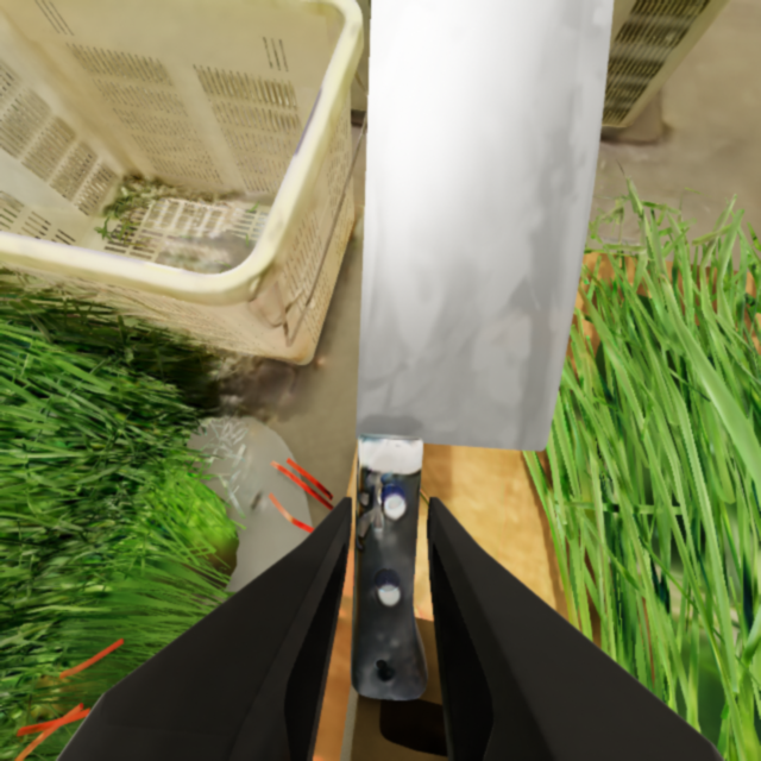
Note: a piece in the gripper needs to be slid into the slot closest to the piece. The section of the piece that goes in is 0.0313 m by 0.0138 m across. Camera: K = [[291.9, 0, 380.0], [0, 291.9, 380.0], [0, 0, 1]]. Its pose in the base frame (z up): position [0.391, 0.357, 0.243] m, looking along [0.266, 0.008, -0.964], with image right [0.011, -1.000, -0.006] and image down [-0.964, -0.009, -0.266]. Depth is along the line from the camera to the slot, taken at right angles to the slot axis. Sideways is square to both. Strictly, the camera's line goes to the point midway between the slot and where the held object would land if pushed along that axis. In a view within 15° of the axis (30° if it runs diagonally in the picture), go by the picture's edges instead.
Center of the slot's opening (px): [423, 724]
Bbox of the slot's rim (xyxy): [379, 693, 468, 758]
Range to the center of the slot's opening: 16.7 cm
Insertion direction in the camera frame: [-0.20, 0.97, 0.14]
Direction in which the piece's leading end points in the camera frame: [-0.14, 0.98, 0.13]
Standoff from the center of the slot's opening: 1.4 mm
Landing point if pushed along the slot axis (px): [381, 690]
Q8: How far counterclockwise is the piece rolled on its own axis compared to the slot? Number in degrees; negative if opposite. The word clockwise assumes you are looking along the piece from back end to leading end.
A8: +2
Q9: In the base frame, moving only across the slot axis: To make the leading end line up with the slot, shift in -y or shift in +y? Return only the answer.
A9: -y
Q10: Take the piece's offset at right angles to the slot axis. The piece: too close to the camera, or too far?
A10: Too far
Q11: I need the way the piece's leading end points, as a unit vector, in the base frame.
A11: [-0.91, 0.13, -0.38]
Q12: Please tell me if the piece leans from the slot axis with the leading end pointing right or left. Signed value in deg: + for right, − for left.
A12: +4
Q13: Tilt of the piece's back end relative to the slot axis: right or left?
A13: Left
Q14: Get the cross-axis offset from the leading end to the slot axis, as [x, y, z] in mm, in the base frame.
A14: [-6.0, -15.4, 6.3]
